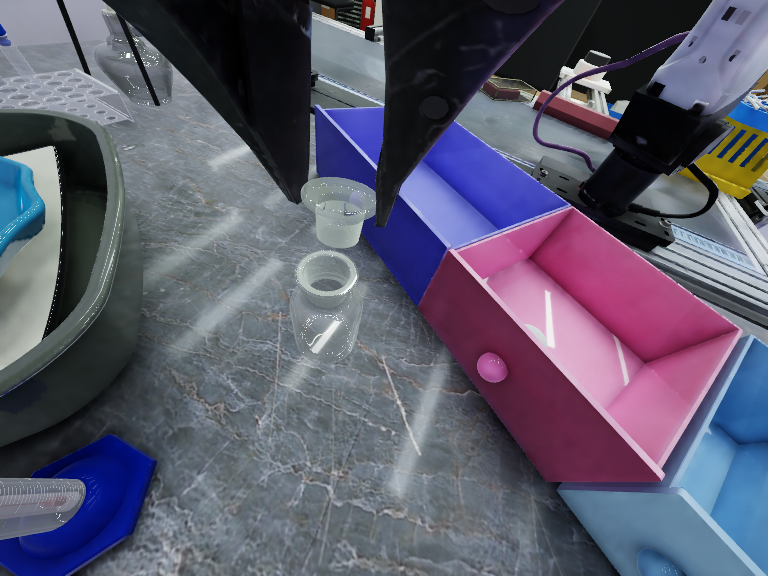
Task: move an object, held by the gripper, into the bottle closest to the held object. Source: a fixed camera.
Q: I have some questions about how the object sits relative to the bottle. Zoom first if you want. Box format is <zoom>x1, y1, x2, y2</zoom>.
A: <zoom>270, 190, 430, 350</zoom>
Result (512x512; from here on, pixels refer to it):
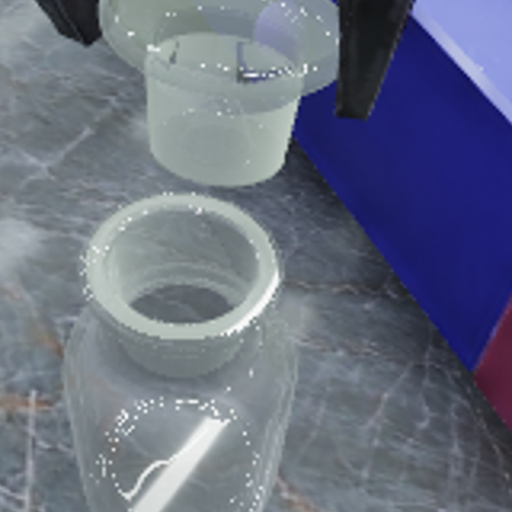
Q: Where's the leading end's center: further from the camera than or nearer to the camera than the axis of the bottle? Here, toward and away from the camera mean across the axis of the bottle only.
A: further
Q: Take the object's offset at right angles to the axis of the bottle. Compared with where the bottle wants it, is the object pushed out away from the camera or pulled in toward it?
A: Pushed out
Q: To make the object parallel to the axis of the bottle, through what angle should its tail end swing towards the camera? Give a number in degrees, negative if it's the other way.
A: 9
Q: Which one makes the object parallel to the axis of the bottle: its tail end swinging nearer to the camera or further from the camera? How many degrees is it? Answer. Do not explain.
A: nearer, 9 degrees
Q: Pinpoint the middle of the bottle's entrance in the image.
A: (182, 262)
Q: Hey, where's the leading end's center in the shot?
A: (218, 146)
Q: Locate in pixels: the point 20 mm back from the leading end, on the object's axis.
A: (228, 35)
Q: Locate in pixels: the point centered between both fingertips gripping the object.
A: (212, 79)
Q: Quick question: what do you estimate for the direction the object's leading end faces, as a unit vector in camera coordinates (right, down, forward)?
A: [-0.20, 0.71, 0.68]
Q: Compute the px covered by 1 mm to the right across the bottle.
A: 6.0
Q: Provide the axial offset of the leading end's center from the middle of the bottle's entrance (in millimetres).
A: 13 mm
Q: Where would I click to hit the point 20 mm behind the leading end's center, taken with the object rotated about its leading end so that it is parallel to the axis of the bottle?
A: (223, 47)
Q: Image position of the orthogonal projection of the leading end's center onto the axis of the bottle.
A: (183, 208)
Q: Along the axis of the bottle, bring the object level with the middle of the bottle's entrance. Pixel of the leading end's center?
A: (215, 201)
